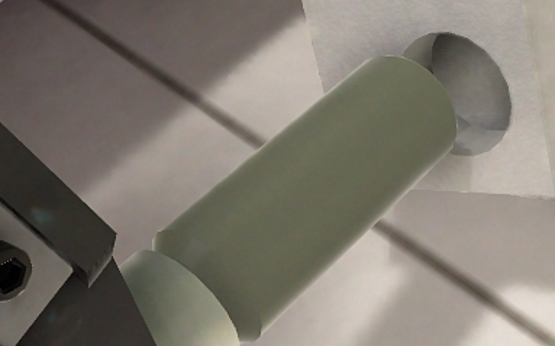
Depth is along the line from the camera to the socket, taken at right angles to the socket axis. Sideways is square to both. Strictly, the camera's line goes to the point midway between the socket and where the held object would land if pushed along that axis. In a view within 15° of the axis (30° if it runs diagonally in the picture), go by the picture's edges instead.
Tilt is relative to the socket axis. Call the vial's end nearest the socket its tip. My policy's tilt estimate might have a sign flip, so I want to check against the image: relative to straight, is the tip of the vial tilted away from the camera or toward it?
The tip is tilted toward the camera.

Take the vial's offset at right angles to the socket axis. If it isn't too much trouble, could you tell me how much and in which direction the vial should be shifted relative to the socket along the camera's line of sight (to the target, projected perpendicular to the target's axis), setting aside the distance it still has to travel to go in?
4.7 mm toward the camera

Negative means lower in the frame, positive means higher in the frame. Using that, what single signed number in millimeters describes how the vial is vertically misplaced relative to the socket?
+2.8 mm

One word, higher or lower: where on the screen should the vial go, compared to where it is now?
lower

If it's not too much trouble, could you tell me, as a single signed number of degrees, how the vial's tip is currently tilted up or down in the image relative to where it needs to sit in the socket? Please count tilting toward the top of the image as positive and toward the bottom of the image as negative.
+6.4°
